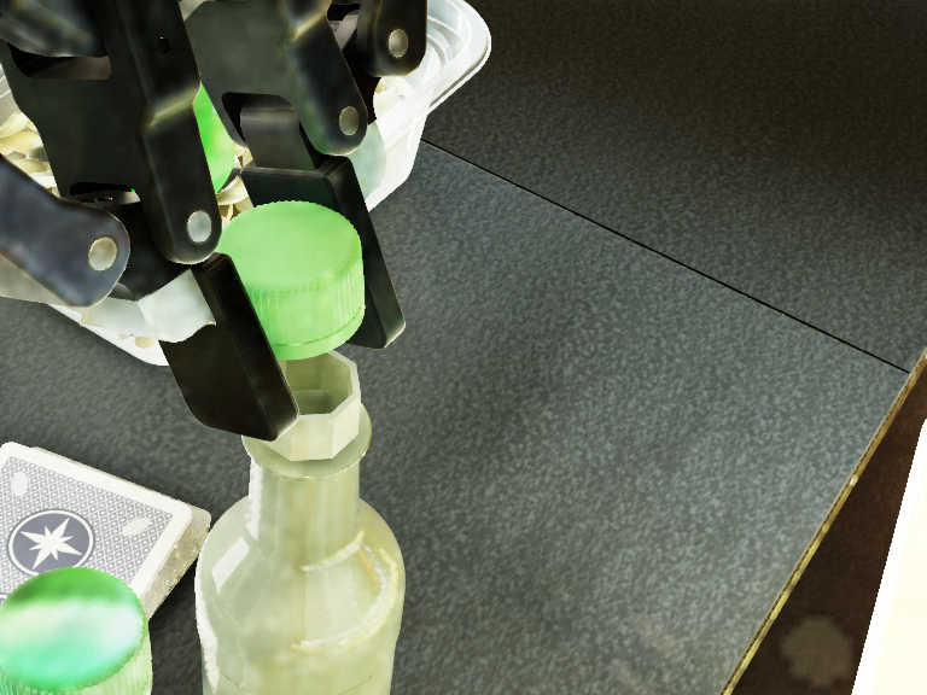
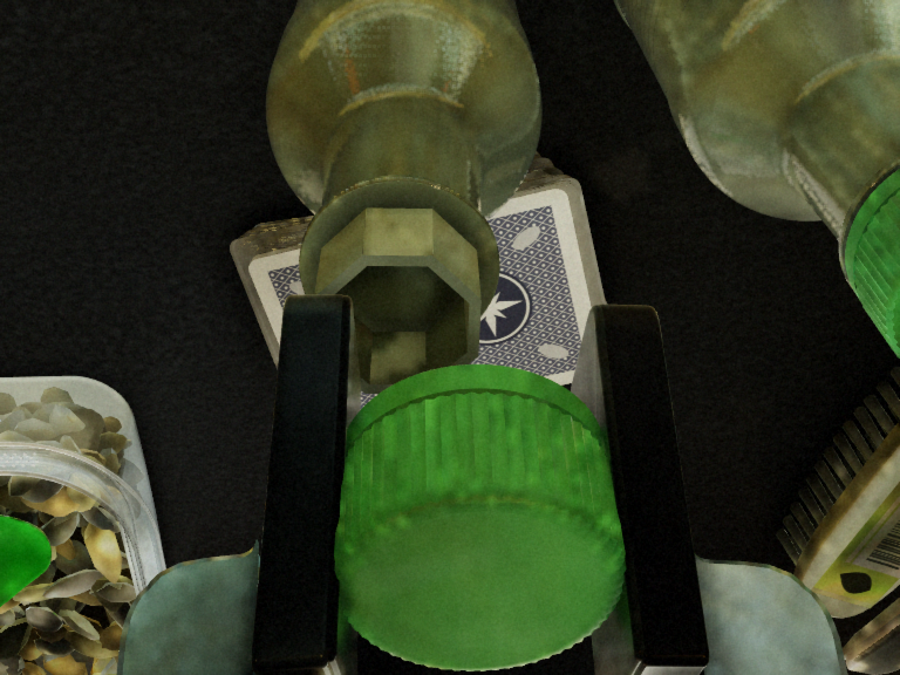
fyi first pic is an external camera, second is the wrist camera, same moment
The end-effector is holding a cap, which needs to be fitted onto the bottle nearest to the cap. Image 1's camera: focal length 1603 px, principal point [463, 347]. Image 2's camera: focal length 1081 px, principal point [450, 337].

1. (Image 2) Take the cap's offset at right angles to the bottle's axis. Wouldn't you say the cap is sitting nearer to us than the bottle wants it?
Yes
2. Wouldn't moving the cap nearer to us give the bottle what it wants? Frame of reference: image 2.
No
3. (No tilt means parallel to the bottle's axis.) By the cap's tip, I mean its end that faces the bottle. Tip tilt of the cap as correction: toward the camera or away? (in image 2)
As correction, the tip should be tilted 7° away from the camera.
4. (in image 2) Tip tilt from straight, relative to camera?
7° toward the camera.
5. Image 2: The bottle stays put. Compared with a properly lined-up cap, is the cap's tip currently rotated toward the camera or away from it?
The tip is rotated 7° toward the camera.
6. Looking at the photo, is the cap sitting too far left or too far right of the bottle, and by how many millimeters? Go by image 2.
Too far right, 8.0 mm
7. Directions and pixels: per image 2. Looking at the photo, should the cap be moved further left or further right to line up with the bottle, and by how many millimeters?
Further left, 8.0 mm
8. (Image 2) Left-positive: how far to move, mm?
8.0 mm
